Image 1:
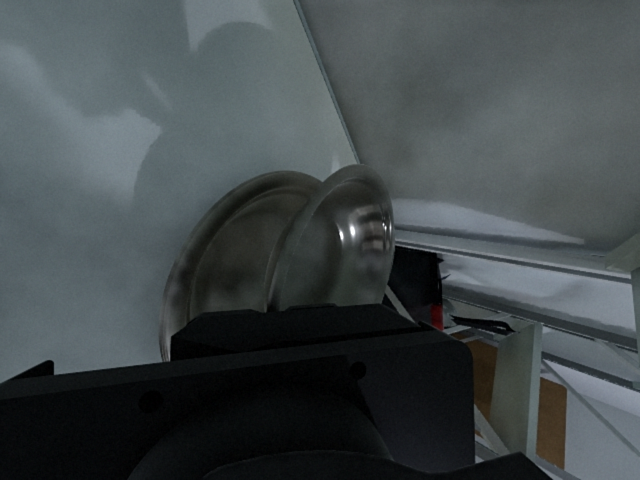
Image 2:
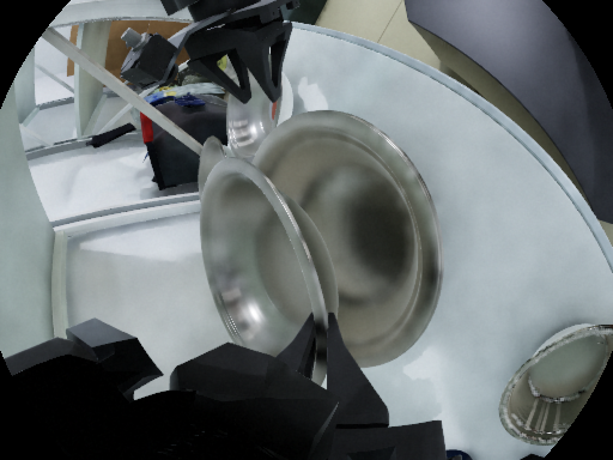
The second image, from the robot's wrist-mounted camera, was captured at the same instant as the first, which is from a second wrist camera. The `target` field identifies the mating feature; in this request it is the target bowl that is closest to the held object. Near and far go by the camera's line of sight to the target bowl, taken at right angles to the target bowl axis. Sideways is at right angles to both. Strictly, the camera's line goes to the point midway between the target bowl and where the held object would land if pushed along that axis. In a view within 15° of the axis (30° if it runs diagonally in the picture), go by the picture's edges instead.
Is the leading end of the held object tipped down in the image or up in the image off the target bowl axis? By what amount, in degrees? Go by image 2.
0°
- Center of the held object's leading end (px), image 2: (288, 270)
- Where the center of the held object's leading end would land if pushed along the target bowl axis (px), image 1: (308, 264)
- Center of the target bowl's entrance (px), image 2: (304, 252)
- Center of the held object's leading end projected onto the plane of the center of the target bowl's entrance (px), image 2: (293, 268)
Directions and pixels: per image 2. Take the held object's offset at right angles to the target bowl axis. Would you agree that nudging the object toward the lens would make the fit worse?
No
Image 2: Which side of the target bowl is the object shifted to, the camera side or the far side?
The far side, 26.2 mm.
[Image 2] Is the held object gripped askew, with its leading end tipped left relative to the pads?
No
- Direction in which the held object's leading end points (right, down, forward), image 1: [-0.79, -0.17, 0.59]
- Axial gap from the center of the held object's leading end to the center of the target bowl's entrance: 6.4 mm
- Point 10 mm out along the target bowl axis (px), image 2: (295, 254)
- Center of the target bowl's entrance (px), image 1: (297, 287)
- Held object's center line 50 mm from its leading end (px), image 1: (349, 278)
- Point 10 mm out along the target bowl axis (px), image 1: (303, 290)
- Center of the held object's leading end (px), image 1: (312, 266)
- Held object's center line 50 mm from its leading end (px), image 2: (244, 284)
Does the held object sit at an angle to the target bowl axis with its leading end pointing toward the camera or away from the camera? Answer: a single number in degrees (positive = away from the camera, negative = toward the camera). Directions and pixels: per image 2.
1
